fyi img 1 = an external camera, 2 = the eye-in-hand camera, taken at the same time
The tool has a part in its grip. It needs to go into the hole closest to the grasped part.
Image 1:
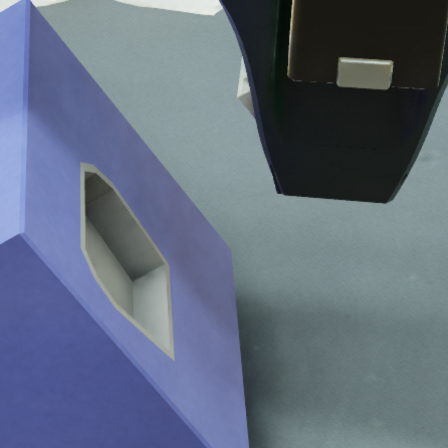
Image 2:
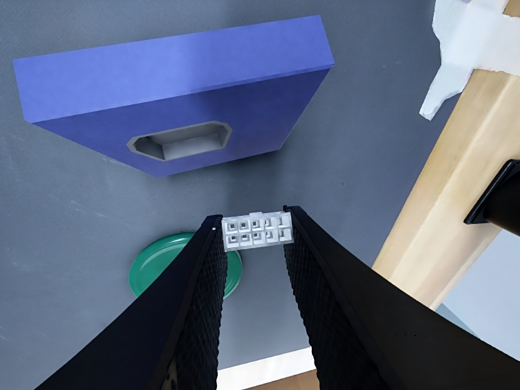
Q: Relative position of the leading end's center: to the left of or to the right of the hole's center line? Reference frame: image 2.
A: right
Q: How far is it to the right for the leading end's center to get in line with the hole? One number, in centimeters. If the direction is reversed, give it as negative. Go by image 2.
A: -1.79
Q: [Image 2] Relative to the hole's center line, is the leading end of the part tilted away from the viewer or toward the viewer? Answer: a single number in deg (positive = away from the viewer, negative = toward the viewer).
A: 2
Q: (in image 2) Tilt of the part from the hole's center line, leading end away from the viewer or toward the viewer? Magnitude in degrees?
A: 2° away
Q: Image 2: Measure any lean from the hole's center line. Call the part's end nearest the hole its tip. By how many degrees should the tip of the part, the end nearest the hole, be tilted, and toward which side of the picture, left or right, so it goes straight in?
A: 9° to the left
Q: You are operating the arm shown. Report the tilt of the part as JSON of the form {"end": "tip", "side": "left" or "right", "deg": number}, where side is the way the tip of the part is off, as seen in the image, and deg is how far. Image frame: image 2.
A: {"end": "tip", "side": "right", "deg": 9}
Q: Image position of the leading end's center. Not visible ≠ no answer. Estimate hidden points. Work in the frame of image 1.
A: (274, 108)
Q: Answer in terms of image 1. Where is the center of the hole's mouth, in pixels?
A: (127, 258)
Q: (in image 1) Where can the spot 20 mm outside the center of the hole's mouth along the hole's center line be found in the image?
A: (224, 205)
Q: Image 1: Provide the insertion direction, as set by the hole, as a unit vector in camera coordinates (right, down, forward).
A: [-0.85, 0.45, 0.26]
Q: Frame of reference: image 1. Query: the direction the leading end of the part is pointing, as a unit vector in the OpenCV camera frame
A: [-0.84, 0.37, 0.40]
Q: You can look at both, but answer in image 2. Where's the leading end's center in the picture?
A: (253, 213)
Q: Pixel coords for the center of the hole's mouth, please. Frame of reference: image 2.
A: (186, 144)
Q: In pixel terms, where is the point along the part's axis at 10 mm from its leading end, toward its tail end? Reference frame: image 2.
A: (256, 240)
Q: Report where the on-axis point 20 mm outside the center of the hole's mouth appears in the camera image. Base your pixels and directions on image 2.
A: (198, 194)
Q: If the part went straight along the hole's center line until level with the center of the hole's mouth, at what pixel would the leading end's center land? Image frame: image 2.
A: (232, 133)
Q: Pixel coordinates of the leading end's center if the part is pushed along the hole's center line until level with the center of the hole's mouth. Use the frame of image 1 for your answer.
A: (121, 194)
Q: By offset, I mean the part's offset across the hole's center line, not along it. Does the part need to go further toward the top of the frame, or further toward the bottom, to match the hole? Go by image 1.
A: Further toward the bottom
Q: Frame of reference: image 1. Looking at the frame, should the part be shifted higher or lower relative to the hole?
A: Lower
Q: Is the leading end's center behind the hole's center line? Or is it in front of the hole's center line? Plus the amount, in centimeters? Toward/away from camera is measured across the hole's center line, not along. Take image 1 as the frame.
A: 1.47 cm behind
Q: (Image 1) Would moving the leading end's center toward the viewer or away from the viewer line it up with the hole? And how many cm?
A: 1.47 cm toward
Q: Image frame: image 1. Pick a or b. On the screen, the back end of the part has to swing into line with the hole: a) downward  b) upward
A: b
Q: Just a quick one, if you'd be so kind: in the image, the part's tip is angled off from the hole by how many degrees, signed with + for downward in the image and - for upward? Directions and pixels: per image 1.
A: -3°
